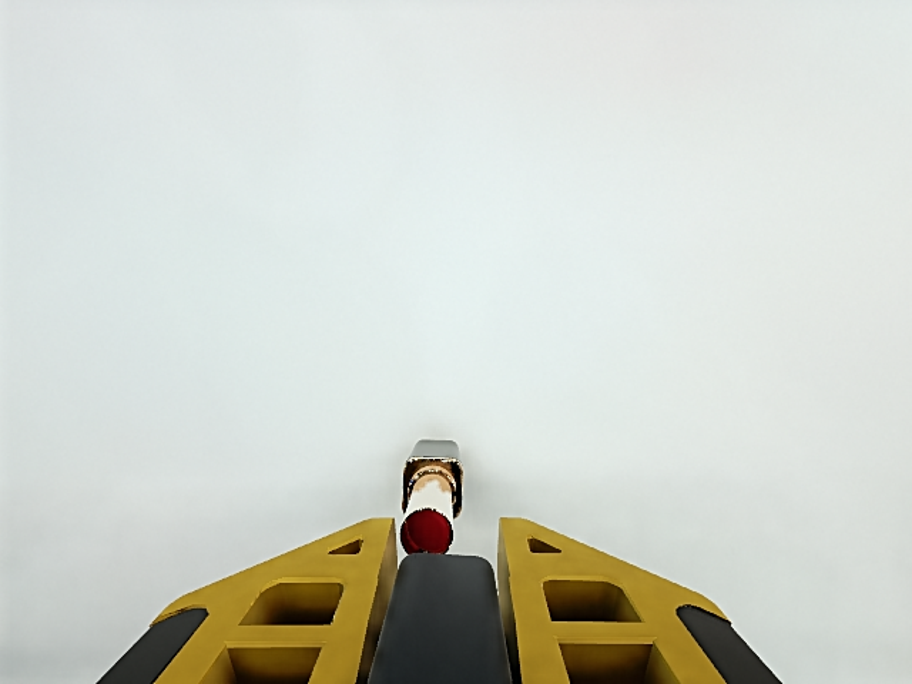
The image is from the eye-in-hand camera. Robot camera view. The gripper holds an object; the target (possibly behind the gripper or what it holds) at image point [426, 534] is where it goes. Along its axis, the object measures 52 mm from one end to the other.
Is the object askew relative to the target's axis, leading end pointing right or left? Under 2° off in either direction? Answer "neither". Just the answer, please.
neither
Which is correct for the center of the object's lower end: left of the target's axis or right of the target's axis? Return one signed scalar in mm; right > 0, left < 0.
3.6
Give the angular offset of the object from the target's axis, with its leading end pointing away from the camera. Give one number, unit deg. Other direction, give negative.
-4
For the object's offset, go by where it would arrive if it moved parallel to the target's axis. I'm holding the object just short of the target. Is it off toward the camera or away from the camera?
It's off away from the camera.
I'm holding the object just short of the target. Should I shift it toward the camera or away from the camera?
I should shift it toward the camera.
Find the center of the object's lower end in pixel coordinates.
(444, 602)
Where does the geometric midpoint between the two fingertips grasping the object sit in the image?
(447, 533)
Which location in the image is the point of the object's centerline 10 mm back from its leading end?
(442, 640)
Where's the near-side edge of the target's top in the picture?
(428, 506)
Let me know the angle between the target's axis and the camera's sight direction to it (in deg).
16
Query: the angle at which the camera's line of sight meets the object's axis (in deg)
26
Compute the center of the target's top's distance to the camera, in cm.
9.3 cm
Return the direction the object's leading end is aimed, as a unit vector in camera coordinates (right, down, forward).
[0.00, 0.02, 1.00]
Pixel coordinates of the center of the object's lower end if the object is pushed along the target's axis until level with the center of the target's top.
(444, 581)
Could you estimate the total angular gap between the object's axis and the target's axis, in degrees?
4
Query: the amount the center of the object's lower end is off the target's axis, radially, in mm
8.3
